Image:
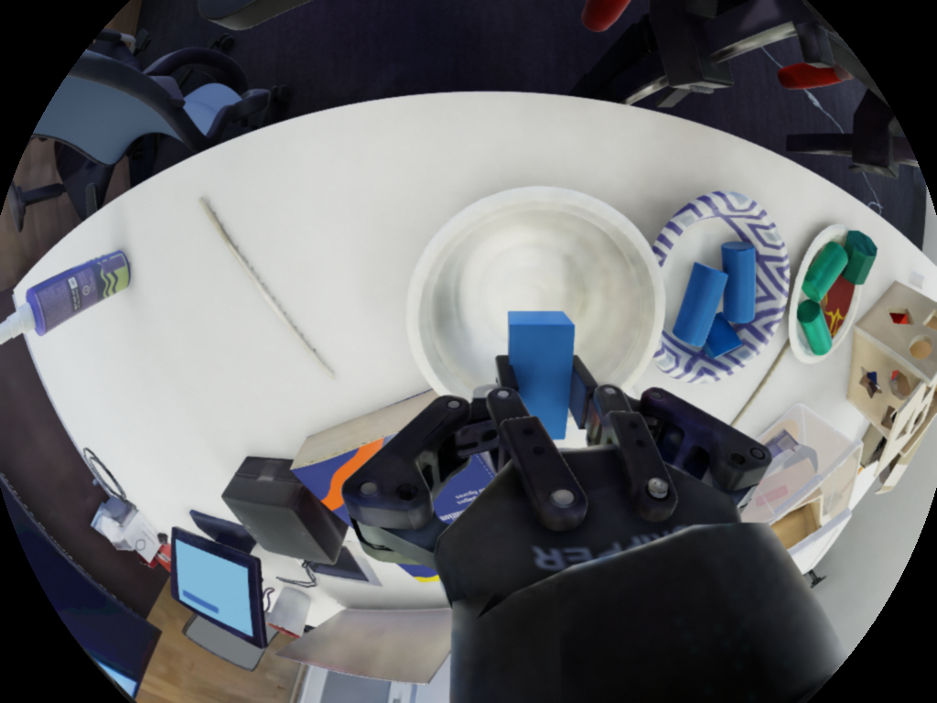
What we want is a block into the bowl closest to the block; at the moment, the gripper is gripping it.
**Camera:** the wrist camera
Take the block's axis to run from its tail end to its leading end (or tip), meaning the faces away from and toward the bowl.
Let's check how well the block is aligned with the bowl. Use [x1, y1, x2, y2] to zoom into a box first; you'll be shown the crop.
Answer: [260, 50, 730, 520]
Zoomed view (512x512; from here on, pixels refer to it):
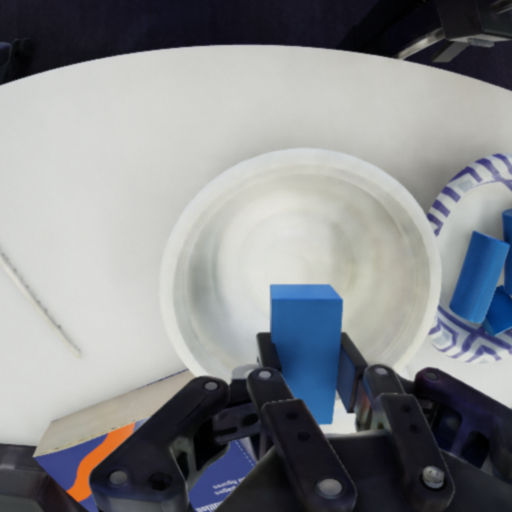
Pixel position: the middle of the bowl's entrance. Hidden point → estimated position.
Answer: (306, 301)
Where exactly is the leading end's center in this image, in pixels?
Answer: (298, 342)
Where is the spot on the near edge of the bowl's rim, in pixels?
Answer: (265, 169)
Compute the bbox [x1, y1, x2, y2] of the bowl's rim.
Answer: [174, 166, 427, 406]
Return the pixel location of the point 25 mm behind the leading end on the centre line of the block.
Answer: (304, 362)
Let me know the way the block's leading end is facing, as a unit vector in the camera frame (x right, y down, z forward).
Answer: [0.09, -0.32, 0.94]
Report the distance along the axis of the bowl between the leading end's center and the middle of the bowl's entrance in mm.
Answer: 14.1 mm
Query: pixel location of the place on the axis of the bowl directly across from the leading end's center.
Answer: (310, 312)
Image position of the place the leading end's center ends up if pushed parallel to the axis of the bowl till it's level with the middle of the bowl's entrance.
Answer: (295, 329)
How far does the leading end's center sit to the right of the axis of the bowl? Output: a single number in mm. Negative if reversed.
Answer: -9.5
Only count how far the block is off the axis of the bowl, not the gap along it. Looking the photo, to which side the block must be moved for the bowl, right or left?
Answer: Right
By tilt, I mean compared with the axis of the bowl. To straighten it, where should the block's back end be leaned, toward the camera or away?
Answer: It should be leaned away from the camera.
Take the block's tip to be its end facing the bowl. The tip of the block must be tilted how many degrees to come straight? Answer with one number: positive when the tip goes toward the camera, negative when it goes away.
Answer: +8°
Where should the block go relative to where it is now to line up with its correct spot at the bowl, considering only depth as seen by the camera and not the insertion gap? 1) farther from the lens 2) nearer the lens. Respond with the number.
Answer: 2
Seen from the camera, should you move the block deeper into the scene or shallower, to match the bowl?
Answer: Shallower
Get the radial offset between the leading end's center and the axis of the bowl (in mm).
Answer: 17.0 mm
